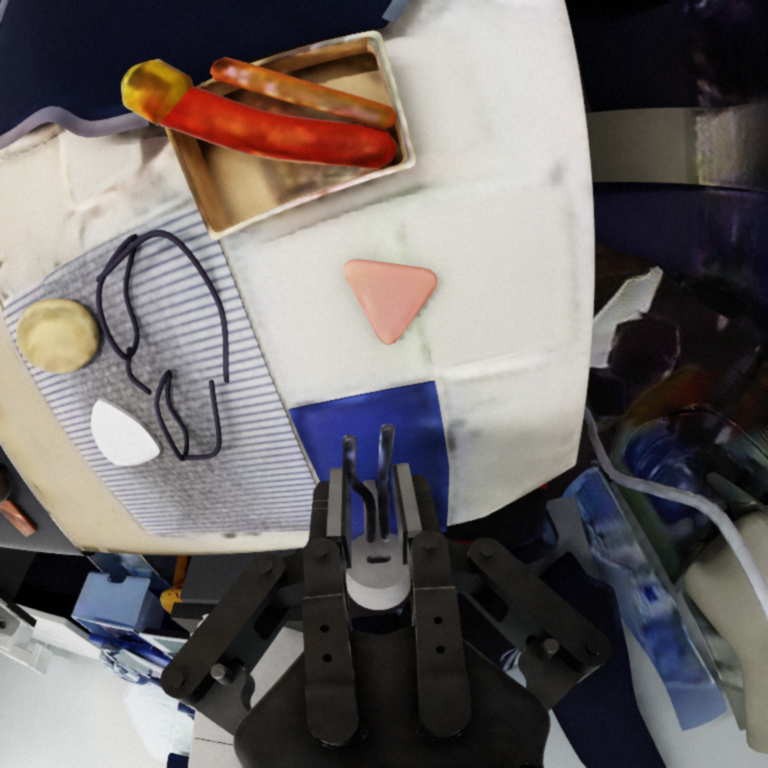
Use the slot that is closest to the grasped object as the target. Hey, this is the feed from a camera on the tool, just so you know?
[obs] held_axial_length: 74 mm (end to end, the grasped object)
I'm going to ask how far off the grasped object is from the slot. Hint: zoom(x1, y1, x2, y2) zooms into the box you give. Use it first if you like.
zoom(320, 460, 440, 580)
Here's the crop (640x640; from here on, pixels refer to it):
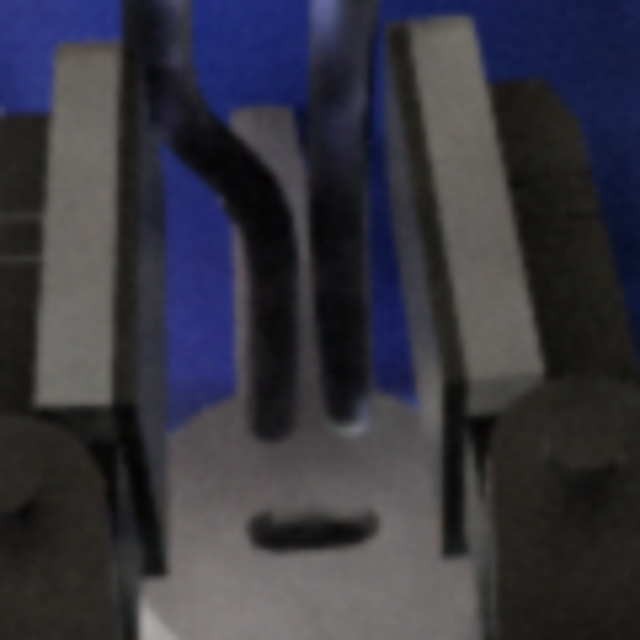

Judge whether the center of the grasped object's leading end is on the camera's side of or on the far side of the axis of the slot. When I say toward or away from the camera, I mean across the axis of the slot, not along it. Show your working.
Leading end at [310, 430], slot at [312, 527]
Gap along the axis ≈ 13.0 mm
Pushed straight in, it lands at [311, 502]
Its miss has a component of 25.5 px away from the camera
Scale that way ≈ 8.31 px/mm
Offset = 25.5 / 8.31 = 3.1 mm
Answer: Far side

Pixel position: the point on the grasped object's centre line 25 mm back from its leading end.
[309, 266]

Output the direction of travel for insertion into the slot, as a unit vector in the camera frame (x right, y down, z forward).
[-0.01, 0.85, 0.53]

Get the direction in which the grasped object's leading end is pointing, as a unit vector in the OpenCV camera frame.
[0.00, 0.85, 0.53]

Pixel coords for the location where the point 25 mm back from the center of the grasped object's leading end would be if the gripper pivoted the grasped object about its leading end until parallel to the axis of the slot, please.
[310, 267]

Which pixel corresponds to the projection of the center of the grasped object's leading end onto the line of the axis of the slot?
[312, 456]

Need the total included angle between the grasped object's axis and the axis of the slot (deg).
1
